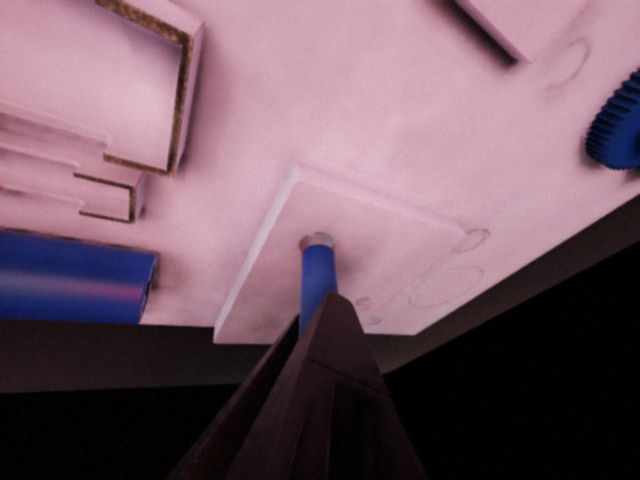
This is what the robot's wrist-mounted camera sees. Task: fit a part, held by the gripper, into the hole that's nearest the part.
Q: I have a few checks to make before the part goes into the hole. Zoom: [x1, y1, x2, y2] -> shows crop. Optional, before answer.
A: [270, 200, 380, 310]
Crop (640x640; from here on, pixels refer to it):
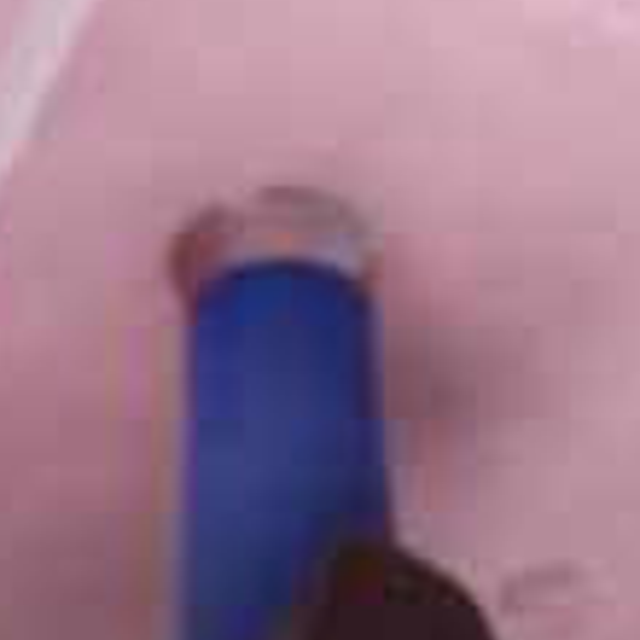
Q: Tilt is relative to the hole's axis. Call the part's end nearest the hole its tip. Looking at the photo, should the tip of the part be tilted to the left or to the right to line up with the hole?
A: To the left.
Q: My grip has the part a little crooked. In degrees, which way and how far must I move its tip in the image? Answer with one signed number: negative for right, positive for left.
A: 8°
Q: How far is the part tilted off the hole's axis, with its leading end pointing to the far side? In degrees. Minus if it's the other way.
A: +5
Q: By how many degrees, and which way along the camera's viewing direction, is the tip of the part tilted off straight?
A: 5° away from the camera
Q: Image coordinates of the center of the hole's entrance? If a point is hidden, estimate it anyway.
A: x=268, y=258
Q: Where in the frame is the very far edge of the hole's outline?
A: x=282, y=319
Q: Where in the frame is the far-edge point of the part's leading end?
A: x=295, y=384
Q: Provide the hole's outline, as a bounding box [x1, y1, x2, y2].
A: [168, 187, 367, 322]
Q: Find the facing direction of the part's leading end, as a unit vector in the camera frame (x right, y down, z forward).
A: [-0.03, -0.70, 0.71]
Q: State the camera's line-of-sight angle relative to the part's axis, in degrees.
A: 48
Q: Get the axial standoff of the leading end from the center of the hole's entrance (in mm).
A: 7
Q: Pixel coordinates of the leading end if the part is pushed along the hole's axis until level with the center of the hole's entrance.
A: x=266, y=255
